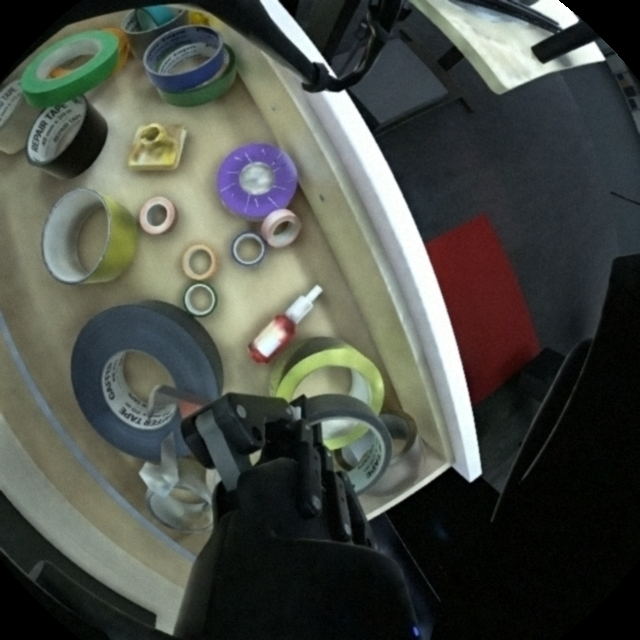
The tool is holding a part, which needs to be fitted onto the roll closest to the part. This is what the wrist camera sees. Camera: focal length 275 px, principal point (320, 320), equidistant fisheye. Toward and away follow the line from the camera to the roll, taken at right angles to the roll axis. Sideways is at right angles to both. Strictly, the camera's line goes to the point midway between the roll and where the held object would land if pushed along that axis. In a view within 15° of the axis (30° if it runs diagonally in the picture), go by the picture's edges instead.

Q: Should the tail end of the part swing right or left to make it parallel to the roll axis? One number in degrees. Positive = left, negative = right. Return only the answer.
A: -4

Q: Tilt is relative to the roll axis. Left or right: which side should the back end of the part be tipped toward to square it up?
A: Right

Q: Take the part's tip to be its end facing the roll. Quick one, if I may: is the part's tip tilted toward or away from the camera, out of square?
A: Away

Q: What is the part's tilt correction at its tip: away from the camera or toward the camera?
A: The tip needs 3° toward the camera.

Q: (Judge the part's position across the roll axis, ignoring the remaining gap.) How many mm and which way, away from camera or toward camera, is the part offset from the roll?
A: 6.4 mm away from the camera.

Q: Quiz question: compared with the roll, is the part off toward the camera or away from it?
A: Away from it

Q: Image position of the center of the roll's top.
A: (331, 404)

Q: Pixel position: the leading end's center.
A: (327, 444)

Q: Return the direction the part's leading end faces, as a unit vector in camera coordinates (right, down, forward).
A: [-0.15, -0.15, 0.98]

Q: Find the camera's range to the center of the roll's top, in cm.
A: 26.0 cm

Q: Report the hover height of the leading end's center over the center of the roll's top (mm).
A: 43.5 mm

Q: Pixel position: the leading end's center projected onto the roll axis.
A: (346, 428)

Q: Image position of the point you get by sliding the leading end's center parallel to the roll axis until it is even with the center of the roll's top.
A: (315, 418)
